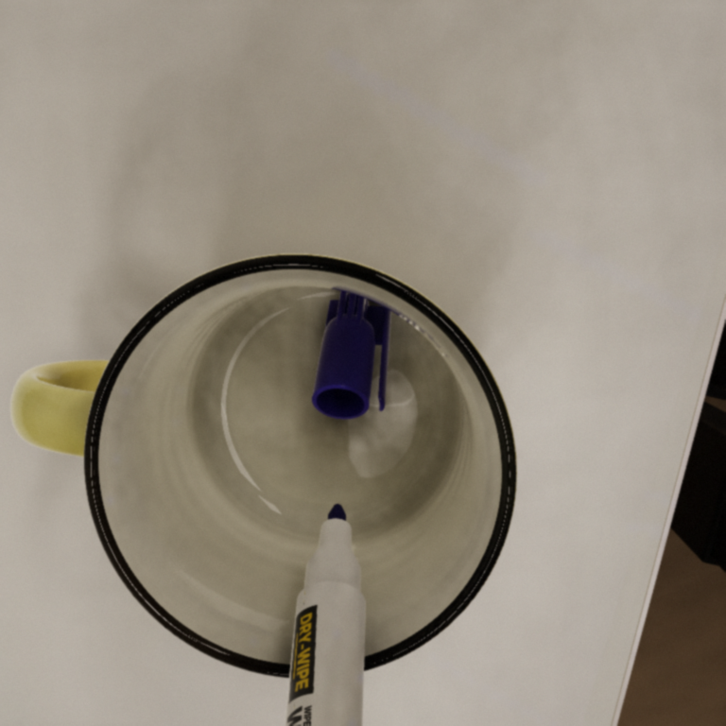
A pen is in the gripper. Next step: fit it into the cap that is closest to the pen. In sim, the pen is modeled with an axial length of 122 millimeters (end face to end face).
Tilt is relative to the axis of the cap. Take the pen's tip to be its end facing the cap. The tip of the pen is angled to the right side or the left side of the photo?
It is angled to the left side.
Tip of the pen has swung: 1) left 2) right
1
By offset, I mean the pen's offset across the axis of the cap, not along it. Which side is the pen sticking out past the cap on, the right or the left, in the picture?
right
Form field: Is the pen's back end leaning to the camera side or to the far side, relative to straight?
The back end leans 14° to the camera side.
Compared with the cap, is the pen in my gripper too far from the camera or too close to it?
It's too close to the camera.
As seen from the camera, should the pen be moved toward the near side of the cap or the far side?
far
